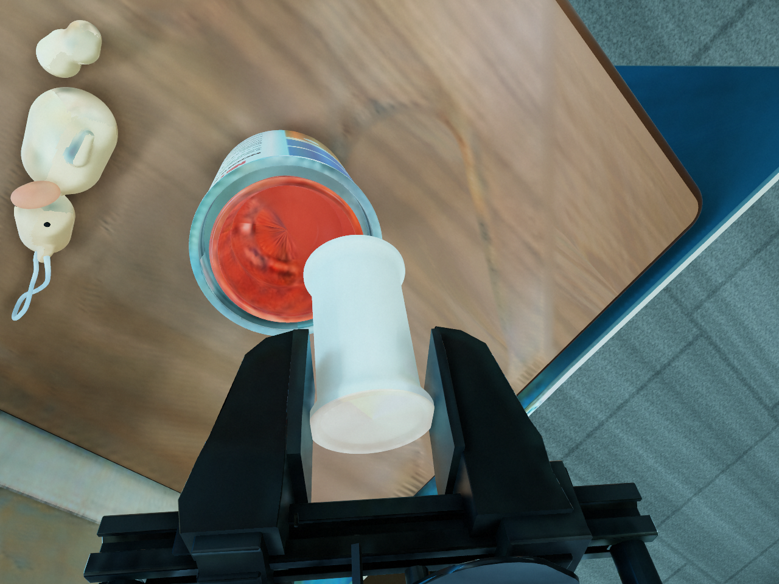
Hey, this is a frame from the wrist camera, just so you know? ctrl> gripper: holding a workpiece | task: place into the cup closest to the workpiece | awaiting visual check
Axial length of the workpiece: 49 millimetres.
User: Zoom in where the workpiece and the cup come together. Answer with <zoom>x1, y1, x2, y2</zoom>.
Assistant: <zoom>150, 120, 530, 500</zoom>
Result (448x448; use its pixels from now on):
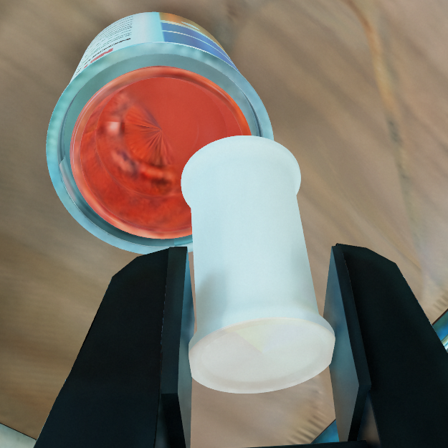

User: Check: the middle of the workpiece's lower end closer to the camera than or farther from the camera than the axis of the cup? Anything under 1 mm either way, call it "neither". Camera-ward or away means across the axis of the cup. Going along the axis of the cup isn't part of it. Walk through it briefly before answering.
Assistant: Leading end at (241,179), cup at (164,159)
Gap along the axis ≈ 14.9 mm
Pushed straight in, it lands at (233,158)
Its miss has a component of 15.2 px farther from the camera
Scale that way ≈ 3.56 px/mm
Offset = 15.2 / 3.56 = 4.3 mm
=> farther

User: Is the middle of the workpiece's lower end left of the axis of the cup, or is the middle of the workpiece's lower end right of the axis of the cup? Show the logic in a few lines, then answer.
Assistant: Leading end at (241,179), cup at (164,159)
Gap along the axis ≈ 14.9 mm
Pushed straight in, it lands at (233,158)
Its miss has a component of 66.3 px right
Scale that way ≈ 3.79 px/mm
Offset = 66.3 / 3.79 = 17.5 mm
=> right

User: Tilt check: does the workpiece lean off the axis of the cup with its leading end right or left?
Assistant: right

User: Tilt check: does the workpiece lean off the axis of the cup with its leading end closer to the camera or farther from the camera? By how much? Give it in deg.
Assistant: closer, 23°

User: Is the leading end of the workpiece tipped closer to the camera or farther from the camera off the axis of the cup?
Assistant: closer
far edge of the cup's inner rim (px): (184,230)
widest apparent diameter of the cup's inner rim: 167 px
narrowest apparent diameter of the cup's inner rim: 154 px
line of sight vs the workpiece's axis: 45°
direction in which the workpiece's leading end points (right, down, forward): [-0.13, -0.74, 0.67]
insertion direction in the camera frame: [-0.21, -0.40, 0.89]
